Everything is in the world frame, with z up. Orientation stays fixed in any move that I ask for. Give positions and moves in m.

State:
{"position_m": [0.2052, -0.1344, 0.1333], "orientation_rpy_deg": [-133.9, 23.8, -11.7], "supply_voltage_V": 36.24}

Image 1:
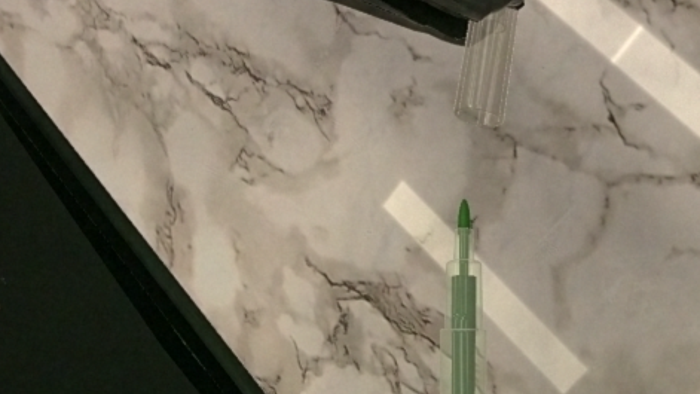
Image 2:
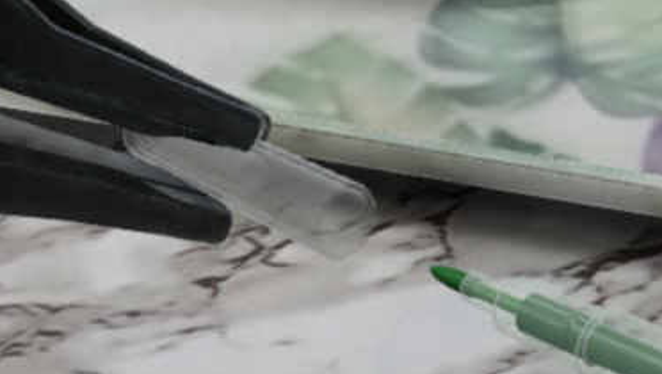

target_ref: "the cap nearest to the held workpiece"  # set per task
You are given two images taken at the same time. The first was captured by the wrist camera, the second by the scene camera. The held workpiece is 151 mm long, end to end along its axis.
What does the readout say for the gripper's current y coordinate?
-0.1344 m
